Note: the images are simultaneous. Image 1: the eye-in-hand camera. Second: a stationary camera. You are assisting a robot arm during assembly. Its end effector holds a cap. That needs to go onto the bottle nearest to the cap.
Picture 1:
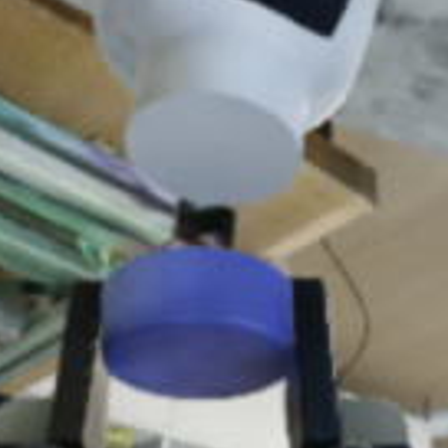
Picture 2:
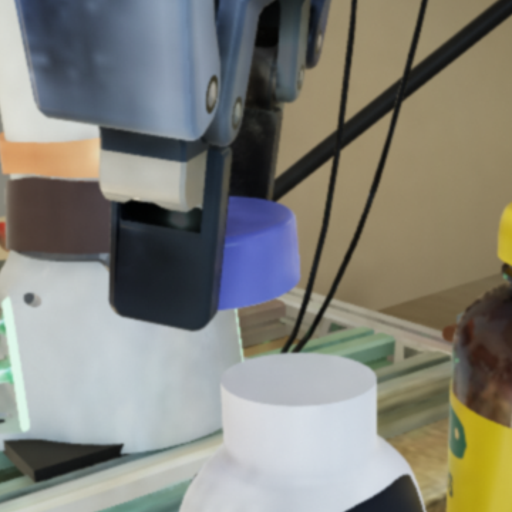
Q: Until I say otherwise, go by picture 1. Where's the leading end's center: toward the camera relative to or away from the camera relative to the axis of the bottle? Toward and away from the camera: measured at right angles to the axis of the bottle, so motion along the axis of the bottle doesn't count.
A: away
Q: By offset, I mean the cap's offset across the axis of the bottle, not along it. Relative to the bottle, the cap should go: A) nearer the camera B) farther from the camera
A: A
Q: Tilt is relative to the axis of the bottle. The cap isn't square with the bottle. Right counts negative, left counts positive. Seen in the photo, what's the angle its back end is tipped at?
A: -5.8°
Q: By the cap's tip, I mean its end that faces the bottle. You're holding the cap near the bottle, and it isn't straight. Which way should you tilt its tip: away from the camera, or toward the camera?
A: toward
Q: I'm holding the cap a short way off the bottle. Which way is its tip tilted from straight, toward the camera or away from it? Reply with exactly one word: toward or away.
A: away
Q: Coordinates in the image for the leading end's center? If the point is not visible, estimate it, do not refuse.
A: (198, 298)
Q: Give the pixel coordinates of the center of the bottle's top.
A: (212, 154)
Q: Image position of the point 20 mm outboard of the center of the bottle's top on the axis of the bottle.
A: (200, 240)
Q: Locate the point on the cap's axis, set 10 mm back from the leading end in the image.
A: (197, 342)
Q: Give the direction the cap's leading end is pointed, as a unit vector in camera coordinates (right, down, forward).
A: [0.02, -0.82, 0.57]
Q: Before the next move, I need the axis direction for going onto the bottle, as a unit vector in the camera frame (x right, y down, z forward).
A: [0.12, -0.83, 0.54]
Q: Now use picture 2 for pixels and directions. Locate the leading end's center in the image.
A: (212, 280)
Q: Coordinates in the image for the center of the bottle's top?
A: (297, 376)
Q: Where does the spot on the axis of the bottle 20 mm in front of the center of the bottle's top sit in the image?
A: (295, 291)
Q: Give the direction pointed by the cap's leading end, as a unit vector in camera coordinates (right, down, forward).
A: [0.06, 0.92, 0.39]
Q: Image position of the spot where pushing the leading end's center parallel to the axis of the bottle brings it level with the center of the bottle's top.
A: (217, 370)
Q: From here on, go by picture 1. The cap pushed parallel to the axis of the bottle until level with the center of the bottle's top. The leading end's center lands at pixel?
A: (210, 209)
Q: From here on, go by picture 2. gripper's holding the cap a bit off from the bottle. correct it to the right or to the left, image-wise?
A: to the right
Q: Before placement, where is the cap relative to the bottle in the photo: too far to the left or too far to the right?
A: It's too far to the left.
